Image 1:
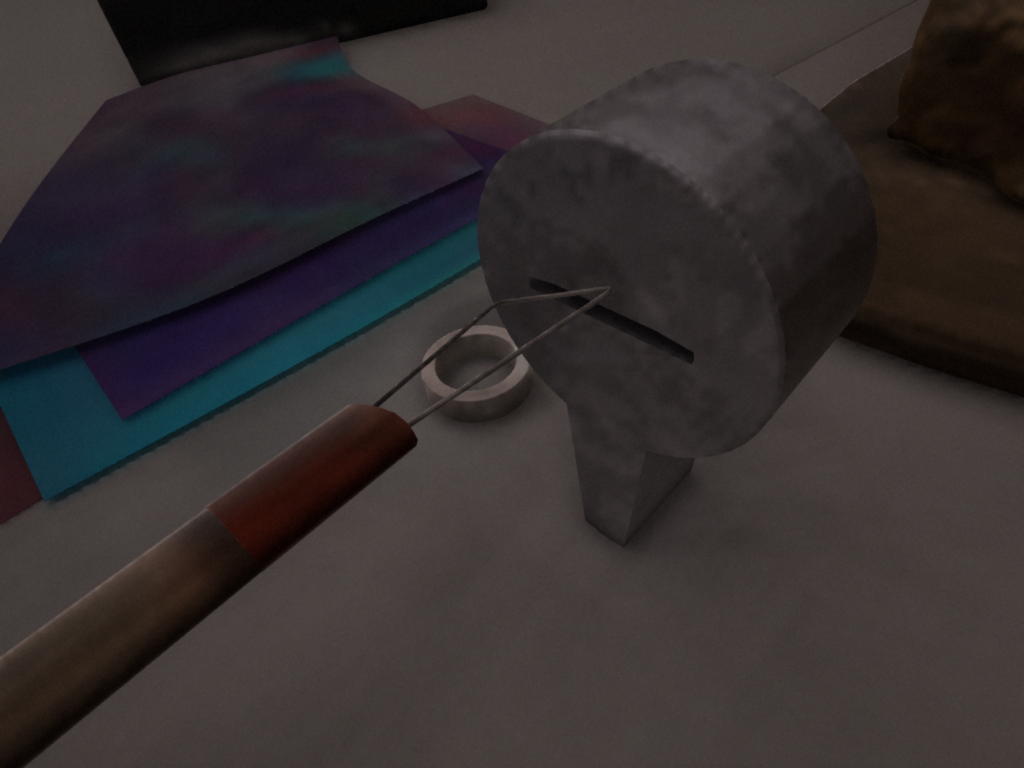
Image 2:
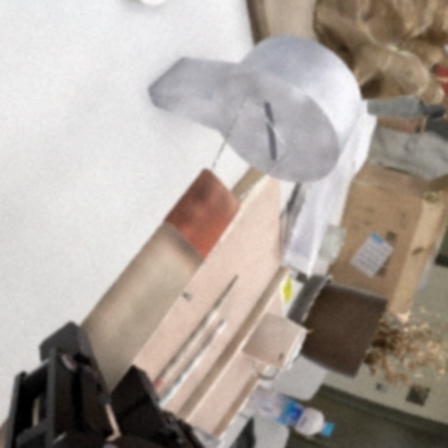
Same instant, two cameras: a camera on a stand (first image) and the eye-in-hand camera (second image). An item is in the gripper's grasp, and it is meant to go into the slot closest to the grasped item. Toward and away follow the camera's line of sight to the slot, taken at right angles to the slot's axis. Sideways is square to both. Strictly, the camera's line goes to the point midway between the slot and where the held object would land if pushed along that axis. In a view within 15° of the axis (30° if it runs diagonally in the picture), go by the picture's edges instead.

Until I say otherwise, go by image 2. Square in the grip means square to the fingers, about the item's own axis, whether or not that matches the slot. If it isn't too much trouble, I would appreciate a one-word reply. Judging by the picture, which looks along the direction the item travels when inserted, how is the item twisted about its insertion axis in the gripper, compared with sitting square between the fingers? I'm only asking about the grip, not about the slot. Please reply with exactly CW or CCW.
CCW
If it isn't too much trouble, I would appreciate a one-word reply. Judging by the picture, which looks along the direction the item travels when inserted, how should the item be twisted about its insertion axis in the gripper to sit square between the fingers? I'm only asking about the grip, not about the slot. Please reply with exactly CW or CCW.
CW
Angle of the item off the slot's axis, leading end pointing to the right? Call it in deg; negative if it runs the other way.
0
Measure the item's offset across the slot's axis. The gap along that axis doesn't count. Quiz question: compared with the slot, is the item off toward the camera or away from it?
Toward it
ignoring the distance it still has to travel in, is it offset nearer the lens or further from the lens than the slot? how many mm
nearer the lens, 12 mm
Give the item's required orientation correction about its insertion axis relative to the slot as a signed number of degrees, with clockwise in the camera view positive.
29°
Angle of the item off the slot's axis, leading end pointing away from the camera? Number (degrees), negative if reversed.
-1
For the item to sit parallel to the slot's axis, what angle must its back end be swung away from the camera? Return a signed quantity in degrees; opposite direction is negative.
-1
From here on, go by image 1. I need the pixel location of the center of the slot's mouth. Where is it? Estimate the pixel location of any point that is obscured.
(604, 315)
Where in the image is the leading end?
(550, 294)
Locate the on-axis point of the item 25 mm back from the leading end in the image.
(473, 355)
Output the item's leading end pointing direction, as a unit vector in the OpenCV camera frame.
[0.67, -0.57, 0.47]
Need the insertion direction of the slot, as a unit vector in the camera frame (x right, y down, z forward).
[0.68, -0.57, 0.46]
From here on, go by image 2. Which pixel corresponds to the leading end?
(270, 122)
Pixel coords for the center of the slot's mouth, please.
(271, 133)
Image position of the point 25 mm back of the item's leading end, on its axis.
(247, 154)
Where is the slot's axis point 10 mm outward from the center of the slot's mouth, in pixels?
(263, 145)
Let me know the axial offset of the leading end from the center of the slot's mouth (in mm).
4
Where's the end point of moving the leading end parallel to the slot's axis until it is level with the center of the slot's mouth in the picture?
(273, 118)
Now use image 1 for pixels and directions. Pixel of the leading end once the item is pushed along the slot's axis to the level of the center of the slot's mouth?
(561, 286)
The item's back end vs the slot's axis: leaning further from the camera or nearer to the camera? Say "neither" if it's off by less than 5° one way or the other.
neither
